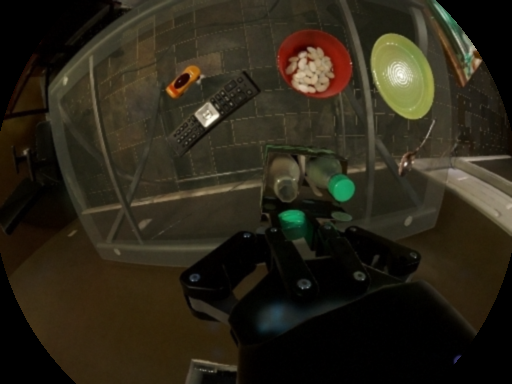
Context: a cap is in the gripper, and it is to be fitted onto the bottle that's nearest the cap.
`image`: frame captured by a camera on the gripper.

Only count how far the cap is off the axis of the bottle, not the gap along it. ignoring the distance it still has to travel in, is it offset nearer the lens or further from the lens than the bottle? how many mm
further from the lens, 10.8 mm

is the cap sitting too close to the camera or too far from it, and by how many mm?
too far from the camera, 10.8 mm

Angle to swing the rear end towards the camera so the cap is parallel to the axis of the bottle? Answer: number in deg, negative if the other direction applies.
27

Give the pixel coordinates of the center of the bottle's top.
[287, 193]

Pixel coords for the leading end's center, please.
[290, 217]

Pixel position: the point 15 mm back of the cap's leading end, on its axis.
[292, 232]

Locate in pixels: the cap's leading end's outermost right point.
[305, 215]

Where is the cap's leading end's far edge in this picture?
[292, 224]

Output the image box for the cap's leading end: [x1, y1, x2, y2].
[276, 209, 305, 224]

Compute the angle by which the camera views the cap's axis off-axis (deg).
59°

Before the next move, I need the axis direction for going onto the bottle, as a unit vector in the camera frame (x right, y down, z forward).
[0.05, -0.39, 0.92]

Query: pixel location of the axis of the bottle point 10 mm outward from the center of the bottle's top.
[288, 197]

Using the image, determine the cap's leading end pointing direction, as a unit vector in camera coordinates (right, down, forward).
[0.00, -0.77, 0.64]

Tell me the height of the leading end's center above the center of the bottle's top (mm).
28.4 mm

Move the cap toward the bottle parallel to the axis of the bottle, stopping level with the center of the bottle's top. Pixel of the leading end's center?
[287, 203]
